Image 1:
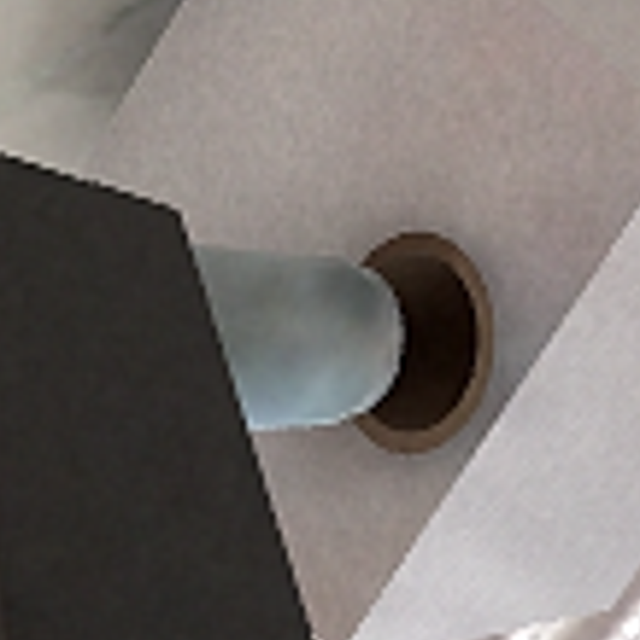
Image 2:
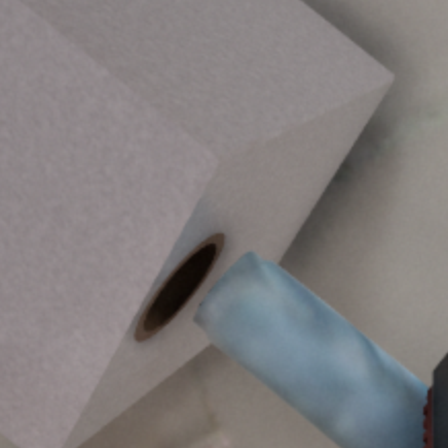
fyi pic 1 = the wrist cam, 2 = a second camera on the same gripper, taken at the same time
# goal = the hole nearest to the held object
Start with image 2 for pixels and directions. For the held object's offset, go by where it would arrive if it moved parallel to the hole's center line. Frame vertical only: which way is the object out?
Toward the top
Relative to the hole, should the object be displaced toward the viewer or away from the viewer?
Toward the viewer
